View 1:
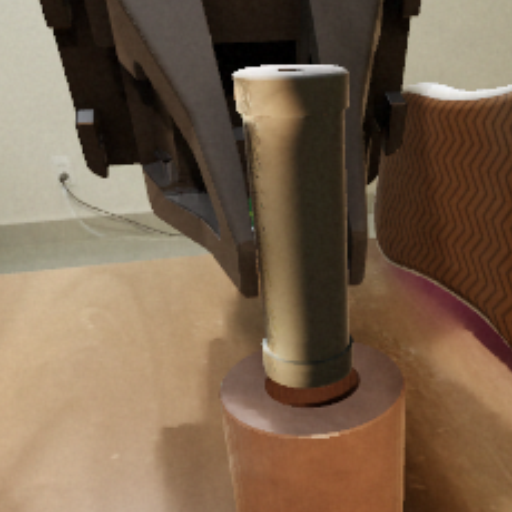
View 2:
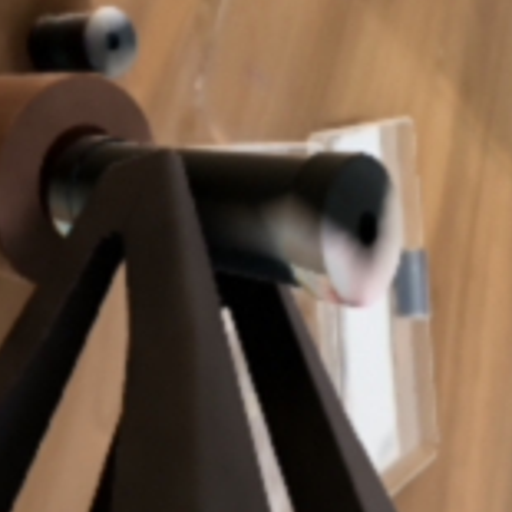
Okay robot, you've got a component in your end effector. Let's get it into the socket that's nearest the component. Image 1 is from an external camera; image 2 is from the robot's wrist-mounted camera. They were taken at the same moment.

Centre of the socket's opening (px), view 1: x=312, y=381
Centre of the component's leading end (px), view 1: x=309, y=366
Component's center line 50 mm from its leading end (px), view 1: x=295, y=139
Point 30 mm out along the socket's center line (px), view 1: x=303, y=256
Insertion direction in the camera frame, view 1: [0.02, 0.87, 0.50]
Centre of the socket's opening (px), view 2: x=83, y=179
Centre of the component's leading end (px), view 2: x=89, y=189
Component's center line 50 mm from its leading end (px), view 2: x=296, y=218
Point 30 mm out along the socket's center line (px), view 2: x=190, y=193
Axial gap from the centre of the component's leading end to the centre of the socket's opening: 2.8 mm
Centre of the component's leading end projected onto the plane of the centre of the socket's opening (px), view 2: x=80, y=187
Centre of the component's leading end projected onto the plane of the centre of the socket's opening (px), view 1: x=310, y=377

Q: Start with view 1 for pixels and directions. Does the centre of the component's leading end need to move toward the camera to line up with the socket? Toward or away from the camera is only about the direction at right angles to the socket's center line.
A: Yes

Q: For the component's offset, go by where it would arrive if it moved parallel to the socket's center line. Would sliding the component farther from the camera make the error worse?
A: Yes

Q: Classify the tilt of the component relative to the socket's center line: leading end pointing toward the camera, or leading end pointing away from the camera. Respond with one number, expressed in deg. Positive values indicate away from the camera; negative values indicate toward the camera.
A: 0

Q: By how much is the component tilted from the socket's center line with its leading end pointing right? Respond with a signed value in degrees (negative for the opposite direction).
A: 0
